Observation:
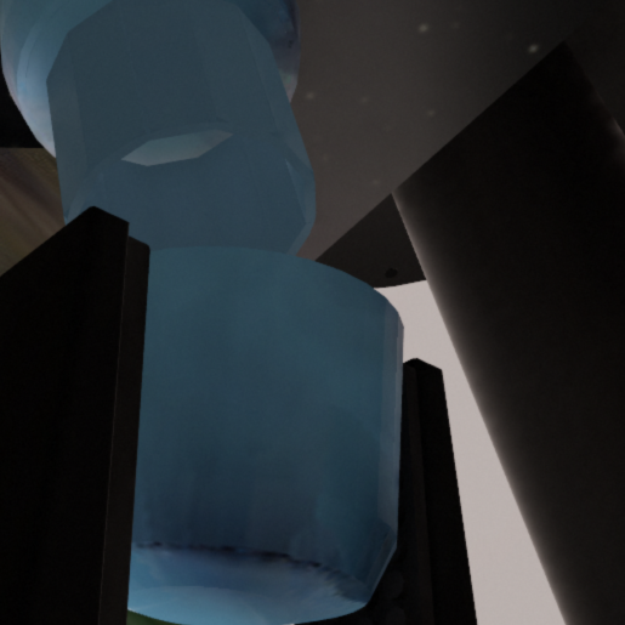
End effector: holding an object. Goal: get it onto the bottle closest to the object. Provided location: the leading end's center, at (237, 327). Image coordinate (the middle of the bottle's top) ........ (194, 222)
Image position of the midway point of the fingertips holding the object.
(226, 336)

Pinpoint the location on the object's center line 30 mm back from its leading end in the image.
(213, 585)

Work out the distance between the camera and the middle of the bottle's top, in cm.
16.1 cm

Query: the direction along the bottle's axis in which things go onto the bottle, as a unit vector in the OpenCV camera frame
[-0.20, -0.70, 0.69]

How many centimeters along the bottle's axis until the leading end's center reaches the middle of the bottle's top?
2.0 cm

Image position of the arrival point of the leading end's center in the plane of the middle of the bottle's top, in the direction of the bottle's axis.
(208, 211)

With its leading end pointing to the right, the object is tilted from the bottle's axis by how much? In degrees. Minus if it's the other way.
17.2

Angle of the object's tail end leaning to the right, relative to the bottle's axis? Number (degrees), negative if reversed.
-17.2

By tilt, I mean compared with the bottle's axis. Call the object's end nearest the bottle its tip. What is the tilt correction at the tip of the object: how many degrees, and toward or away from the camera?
14.1° away from the camera

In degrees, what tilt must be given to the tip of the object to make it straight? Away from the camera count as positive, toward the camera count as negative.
+14.1°

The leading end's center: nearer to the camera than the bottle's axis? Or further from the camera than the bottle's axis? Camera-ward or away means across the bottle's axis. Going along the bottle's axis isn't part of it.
Nearer
